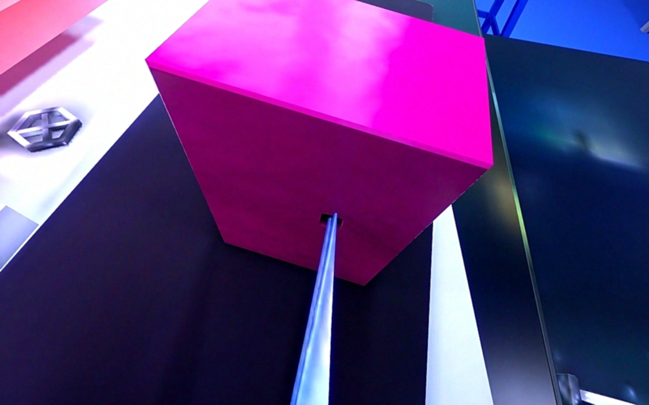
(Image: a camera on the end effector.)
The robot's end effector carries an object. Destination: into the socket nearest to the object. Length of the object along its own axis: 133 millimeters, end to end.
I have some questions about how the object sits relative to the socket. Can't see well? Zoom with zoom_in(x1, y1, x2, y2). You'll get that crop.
zoom_in(230, 195, 440, 405)
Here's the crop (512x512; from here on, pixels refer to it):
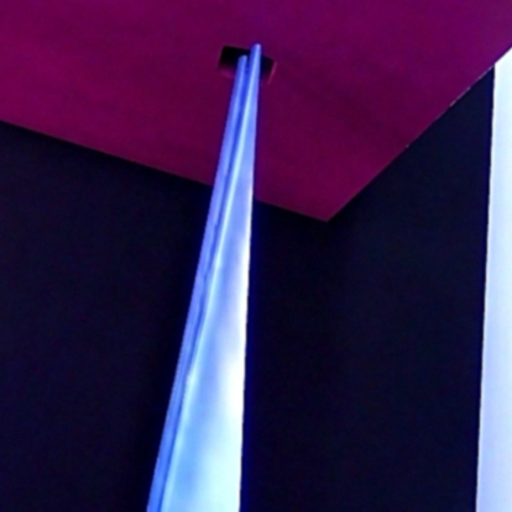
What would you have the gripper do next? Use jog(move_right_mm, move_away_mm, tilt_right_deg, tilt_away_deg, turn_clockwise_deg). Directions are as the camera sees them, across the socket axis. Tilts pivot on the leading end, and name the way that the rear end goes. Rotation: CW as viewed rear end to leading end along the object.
jog(0.0, 5.5, -8, -5, 0)
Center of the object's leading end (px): (249,52)
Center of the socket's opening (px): (246,66)
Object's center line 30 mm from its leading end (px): (208,387)
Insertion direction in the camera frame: [0.26, -0.81, 0.52]
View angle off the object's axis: 66.1°
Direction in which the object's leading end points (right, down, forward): [0.13, -0.89, 0.45]
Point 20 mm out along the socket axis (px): (193,248)
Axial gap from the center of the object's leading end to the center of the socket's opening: 1.2 mm
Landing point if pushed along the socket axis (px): (252,42)
